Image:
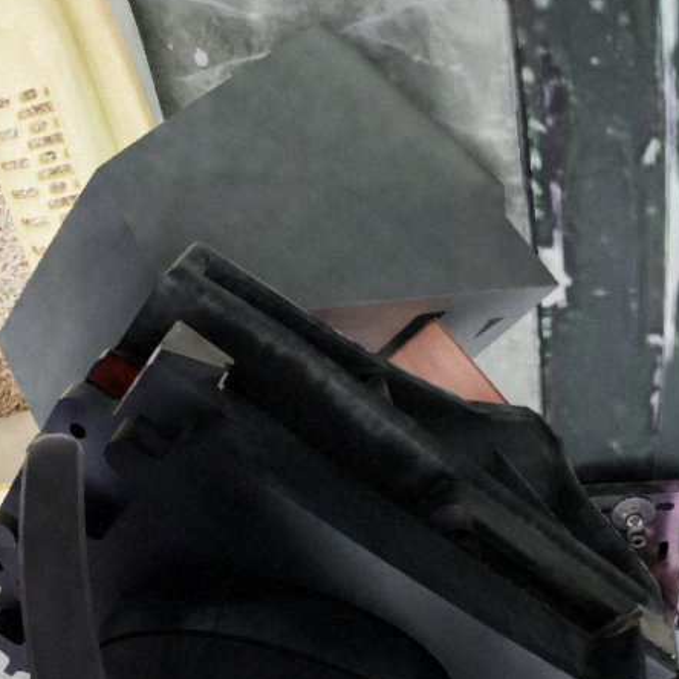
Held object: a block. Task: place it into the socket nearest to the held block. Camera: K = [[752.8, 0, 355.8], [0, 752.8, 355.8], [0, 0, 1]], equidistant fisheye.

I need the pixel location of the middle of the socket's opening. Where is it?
(400,343)
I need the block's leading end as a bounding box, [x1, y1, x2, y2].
[364, 315, 441, 380]
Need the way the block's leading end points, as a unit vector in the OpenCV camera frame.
[-0.62, -0.75, 0.22]
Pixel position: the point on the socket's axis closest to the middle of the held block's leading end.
(404,349)
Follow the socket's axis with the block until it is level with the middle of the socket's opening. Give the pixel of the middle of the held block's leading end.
(400,343)
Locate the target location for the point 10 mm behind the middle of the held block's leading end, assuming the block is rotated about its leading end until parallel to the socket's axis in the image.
(424,378)
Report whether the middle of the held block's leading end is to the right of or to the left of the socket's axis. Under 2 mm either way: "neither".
neither
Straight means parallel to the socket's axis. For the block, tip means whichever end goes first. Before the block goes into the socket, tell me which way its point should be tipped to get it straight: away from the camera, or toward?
Away
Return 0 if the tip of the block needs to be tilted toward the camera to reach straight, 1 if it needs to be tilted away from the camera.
1
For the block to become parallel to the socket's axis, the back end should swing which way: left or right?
left
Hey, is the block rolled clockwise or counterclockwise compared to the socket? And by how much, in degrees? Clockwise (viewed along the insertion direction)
clockwise, 23°
